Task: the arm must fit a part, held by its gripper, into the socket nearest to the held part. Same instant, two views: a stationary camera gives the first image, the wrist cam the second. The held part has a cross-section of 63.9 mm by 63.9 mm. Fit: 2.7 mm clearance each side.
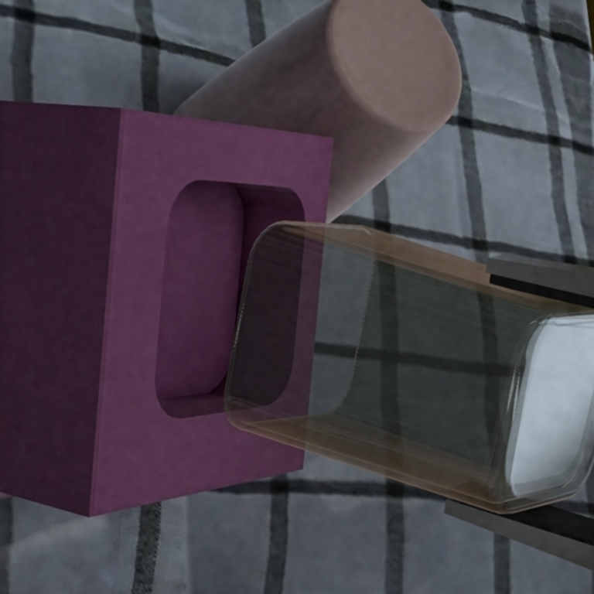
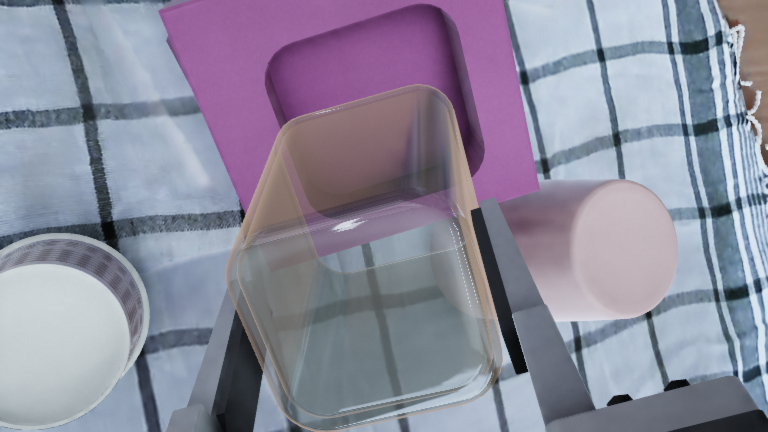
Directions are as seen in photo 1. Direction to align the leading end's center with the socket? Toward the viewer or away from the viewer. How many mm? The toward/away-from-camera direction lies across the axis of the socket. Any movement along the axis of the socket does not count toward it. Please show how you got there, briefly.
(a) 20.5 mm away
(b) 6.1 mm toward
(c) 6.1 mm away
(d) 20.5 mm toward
Photo 1: leading end at (303, 324), socket at (234, 298)
Photo 2: leading end at (379, 186), socket at (379, 118)
Let g be the gap along the axis, d the offset away from photo 1's camera, and s the offset downward in photo 1
s ≈ 4.5 mm
In photo 1 it looks 21.9 mm out along the axis: 0.81 g + 0.59 d = 21.9
In photo 2 it looks 22.4 mm out along the axis: 0.31 g + 0.94 d - 0.14 s = 22.4
Solving: g = 12.1 mm, d = 20.5 mm
So: d
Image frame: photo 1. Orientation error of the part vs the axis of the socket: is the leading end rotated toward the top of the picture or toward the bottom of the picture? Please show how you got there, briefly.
Leading end at (303, 324)
50 mm back along its center line: (436, 367)
If it were straight, that would be at (446, 347)
The difference has a component of 21.2 px toward the bottom of the picture
At about 3.49 px/mm, that's 21.2 / 3.49 = 6.1 mm
Its back end leans asin(6.1 / 50) = 7° that way, so its leading end points toward the top of the picture
So: Up
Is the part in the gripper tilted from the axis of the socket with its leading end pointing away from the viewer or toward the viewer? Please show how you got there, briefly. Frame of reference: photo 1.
Leading end at (303, 324)
50 mm back along its center line: (436, 367)
If it were straight, that would be at (446, 347)
The difference has a component of 5.4 px toward the viewer
At about 1.61 px/mm, that's 5.4 / 1.61 = 3.4 mm
Its back end leans asin(3.4 / 50) = 4° that way, so its leading end points away from the viewer
So: Away
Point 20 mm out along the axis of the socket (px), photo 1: (289, 306)
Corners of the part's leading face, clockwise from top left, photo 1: (253, 218), (382, 226), (345, 416), (215, 432)
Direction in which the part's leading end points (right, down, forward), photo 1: [-0.76, -0.23, 0.61]
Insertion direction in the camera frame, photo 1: [-0.82, -0.12, 0.55]
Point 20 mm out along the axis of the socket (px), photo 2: (385, 137)
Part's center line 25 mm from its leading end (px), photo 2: (377, 213)
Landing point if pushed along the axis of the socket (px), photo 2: (376, 173)
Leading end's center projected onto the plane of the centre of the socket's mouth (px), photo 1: (270, 318)
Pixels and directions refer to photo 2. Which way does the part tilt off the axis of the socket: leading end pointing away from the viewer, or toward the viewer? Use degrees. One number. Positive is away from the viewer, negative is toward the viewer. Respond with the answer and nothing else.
5
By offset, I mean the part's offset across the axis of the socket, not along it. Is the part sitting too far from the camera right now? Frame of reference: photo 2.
Yes
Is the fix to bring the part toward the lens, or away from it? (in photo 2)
Toward the lens, 19.9 mm.
